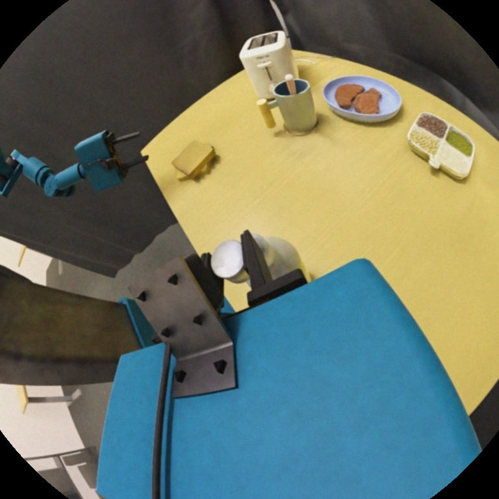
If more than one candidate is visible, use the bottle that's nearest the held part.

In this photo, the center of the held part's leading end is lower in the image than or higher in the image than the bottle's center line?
Lower

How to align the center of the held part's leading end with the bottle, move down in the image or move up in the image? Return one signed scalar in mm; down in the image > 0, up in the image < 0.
-15.3

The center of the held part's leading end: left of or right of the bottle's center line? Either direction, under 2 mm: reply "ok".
Left

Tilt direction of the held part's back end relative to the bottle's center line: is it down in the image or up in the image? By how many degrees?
1 degree up

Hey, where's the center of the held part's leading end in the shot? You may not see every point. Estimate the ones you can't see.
(240, 266)

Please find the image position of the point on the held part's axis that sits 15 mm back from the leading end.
(231, 261)

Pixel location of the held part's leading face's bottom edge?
(239, 284)

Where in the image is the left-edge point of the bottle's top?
(236, 250)

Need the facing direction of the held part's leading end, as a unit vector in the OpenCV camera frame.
[0.37, 0.33, 0.87]

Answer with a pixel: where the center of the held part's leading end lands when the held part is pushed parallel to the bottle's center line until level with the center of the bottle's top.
(241, 267)

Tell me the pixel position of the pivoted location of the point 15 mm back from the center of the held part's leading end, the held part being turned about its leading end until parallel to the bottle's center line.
(231, 261)
